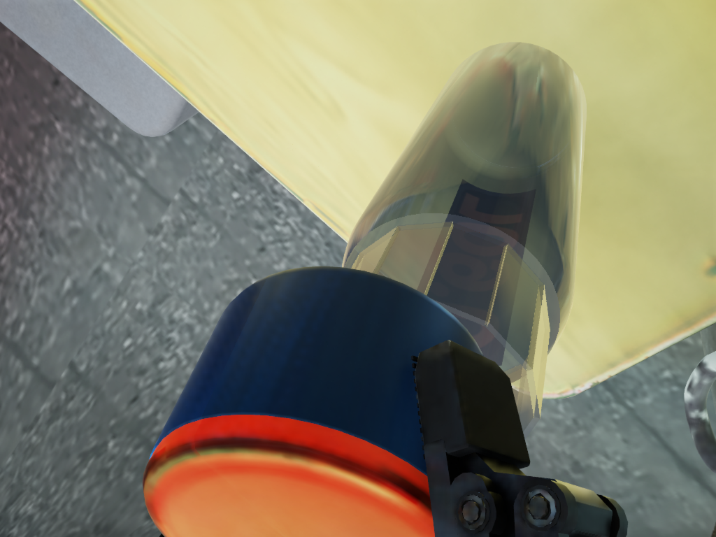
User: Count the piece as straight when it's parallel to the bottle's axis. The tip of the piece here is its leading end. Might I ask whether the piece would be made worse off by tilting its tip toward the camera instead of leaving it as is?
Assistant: Yes
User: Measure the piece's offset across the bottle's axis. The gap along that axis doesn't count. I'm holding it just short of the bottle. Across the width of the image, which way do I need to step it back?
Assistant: To the right.
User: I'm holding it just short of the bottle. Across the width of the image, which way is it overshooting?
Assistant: To the left.
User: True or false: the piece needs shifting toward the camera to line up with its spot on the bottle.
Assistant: False
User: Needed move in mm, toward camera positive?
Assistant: -4.3 mm
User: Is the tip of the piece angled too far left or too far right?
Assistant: Too far left
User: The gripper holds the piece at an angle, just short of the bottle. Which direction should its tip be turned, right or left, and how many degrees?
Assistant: Right, 6.6 degrees
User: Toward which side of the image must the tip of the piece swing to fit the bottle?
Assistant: Right
